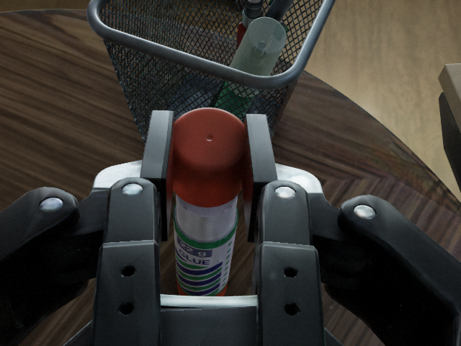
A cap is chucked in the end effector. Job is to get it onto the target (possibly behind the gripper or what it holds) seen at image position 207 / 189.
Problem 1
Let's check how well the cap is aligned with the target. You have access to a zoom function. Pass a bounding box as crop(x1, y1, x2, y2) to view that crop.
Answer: crop(120, 100, 300, 280)
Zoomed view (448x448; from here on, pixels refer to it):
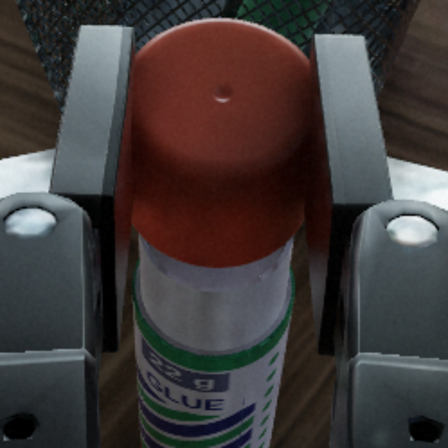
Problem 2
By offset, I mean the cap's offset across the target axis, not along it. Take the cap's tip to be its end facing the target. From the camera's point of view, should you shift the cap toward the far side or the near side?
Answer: The far side
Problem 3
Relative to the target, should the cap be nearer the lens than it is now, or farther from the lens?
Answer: Farther
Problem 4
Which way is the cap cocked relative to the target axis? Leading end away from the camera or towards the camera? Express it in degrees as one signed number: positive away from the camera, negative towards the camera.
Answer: 0.3
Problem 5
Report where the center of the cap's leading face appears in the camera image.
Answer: [216, 185]
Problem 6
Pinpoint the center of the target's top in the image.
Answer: [217, 223]
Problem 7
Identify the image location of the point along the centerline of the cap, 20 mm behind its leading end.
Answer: [222, 100]
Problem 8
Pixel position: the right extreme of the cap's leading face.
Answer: [310, 191]
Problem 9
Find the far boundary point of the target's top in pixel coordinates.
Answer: [220, 157]
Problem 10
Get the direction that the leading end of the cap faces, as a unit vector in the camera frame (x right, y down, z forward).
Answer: [-0.07, 0.54, 0.84]
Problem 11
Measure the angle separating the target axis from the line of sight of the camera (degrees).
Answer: 31.1°
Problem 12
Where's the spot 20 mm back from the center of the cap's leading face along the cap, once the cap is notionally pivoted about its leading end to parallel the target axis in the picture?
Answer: [220, 99]
